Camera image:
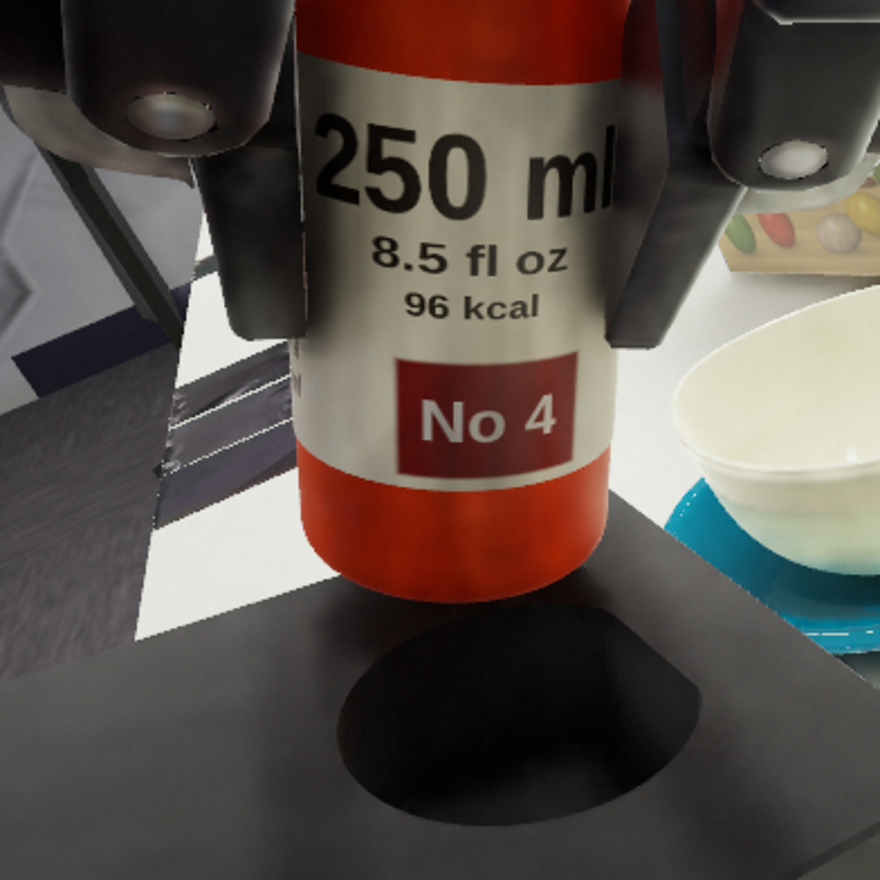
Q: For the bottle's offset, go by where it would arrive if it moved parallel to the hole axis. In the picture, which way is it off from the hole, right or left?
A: left
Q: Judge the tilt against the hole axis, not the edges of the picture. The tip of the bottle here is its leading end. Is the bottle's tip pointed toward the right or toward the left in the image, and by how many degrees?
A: Toward the left, 6°
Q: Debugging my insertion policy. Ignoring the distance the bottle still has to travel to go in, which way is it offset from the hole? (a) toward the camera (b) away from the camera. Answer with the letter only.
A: b
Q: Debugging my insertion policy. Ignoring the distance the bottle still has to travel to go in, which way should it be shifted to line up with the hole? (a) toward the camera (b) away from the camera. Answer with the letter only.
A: a
